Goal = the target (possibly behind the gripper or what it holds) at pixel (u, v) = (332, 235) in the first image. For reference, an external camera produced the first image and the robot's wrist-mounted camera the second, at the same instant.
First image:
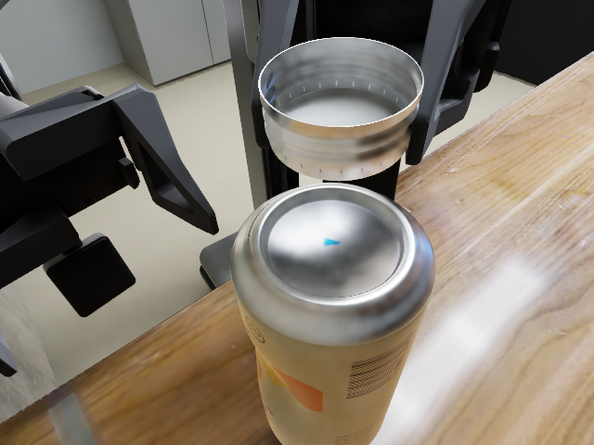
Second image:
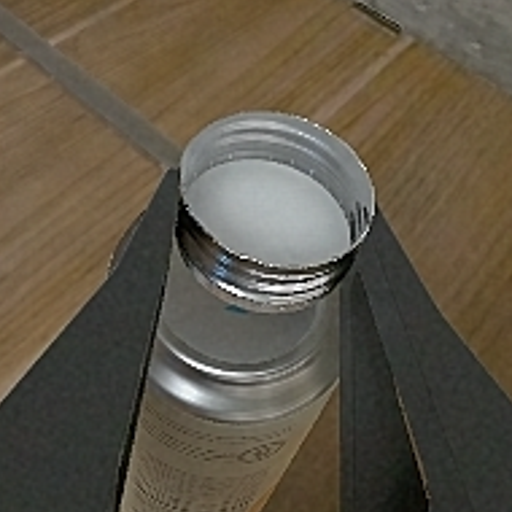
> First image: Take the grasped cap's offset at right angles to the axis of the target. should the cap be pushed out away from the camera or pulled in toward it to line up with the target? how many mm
pulled in toward the camera, 8 mm
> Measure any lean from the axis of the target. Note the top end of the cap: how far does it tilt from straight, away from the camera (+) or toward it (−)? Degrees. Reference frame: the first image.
-4°
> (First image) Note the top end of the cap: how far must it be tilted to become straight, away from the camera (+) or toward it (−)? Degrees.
4°
